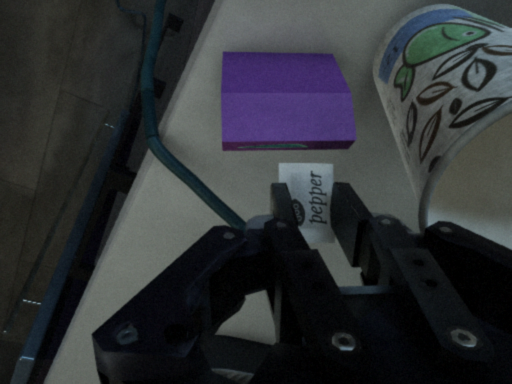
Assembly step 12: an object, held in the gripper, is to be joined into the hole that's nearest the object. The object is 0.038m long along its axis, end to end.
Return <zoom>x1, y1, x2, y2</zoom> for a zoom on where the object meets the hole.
<zoom>190, 80, 410, 300</zoom>
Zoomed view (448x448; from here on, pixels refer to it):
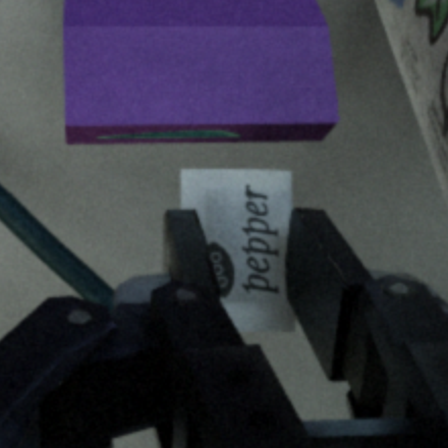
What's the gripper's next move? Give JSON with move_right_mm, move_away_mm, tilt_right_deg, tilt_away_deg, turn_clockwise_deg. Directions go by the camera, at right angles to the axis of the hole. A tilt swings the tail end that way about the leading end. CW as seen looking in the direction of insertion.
{"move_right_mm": -14.9, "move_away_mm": -9.9, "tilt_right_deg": 3, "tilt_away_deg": -6, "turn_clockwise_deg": 0}
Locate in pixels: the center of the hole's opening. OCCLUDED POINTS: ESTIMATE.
(169, 134)
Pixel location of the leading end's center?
(236, 169)
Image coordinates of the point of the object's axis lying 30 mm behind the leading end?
(239, 296)
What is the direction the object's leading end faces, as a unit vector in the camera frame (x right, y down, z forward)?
[0.00, -0.99, 0.14]
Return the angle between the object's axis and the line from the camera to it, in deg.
78°
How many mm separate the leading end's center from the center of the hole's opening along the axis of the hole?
6 mm
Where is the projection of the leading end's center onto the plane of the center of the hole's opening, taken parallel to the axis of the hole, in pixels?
(234, 144)
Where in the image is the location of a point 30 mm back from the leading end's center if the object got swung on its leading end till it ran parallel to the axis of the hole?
(246, 294)
